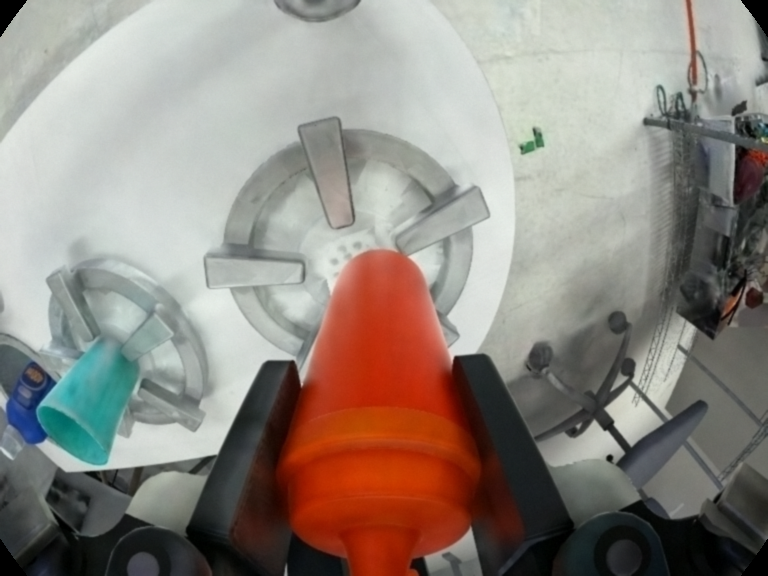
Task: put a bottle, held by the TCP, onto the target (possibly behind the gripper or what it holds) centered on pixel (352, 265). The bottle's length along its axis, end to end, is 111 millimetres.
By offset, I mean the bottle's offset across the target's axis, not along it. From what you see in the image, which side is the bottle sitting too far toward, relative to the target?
The right
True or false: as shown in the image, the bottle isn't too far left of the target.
True
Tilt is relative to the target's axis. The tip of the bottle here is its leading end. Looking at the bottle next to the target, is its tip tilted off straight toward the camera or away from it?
Its tip is tilted off away from the camera.
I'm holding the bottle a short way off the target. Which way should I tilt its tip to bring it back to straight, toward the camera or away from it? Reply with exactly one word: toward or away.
toward
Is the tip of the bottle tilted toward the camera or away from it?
away
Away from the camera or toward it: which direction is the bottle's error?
Toward the camera.
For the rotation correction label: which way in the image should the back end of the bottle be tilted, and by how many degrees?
Right, 8.9°
